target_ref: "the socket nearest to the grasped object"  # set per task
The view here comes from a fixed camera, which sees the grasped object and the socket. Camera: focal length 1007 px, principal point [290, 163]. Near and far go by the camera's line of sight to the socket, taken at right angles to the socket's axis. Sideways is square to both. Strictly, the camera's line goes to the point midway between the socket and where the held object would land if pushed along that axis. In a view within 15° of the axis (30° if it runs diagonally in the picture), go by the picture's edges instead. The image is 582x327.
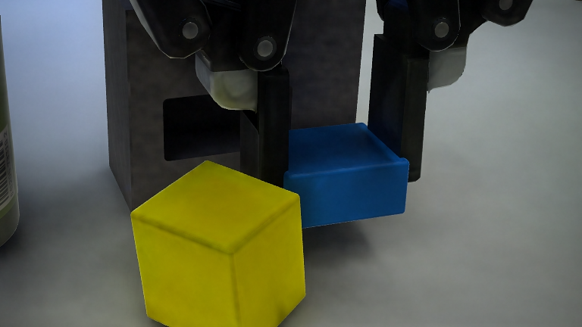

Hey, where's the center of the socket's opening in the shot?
[228, 122]
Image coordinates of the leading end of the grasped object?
[307, 152]
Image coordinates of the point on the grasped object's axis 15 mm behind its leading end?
[328, 173]
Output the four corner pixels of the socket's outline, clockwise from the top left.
[162, 99], [293, 84], [289, 144], [163, 161]
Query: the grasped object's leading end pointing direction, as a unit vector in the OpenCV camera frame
[-0.37, -0.40, 0.84]
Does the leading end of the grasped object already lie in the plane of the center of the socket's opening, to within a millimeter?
No
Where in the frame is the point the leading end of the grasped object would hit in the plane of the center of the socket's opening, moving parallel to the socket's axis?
[292, 135]
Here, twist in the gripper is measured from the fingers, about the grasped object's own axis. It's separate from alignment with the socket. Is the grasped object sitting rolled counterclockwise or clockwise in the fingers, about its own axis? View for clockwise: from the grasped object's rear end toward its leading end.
Clockwise
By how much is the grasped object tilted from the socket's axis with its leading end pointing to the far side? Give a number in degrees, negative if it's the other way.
+3
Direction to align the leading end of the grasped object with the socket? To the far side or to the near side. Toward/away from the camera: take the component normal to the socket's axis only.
Near side
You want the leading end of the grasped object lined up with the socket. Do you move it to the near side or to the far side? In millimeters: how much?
16.9 mm to the near side
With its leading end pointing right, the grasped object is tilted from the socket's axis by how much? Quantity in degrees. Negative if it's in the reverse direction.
-2
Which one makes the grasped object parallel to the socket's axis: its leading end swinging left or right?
Right
